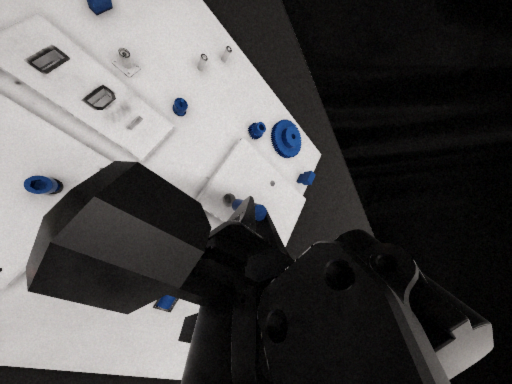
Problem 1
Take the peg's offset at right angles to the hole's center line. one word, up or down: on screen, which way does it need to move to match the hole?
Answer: up
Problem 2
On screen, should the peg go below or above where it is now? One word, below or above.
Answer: above
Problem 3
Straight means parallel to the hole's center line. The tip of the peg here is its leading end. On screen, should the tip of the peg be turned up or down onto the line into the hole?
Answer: down
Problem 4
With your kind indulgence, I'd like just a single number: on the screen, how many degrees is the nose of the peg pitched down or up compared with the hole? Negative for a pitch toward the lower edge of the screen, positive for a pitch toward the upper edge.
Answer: +6°
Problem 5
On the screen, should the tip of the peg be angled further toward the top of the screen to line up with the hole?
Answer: No
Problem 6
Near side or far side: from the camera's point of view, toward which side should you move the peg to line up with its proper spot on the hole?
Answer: Near side
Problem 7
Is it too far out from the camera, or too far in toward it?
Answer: Too far out from the camera, 5.4 mm.
